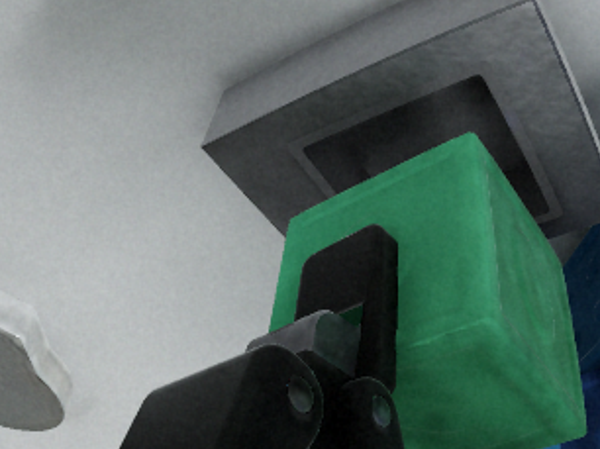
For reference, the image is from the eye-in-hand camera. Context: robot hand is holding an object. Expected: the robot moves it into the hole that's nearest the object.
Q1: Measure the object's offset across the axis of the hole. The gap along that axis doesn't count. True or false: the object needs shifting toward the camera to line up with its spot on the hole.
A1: False

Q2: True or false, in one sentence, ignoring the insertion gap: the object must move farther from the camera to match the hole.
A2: True, it must move farther from the camera.

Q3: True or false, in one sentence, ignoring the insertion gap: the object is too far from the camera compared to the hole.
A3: False, it is not too far from the camera.

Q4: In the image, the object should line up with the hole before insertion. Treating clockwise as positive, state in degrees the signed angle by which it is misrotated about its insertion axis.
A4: -4.5°

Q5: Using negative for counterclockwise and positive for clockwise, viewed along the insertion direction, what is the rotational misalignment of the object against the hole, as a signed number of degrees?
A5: -4.5°

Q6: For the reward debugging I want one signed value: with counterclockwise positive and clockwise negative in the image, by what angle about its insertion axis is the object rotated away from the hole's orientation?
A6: 4.5°
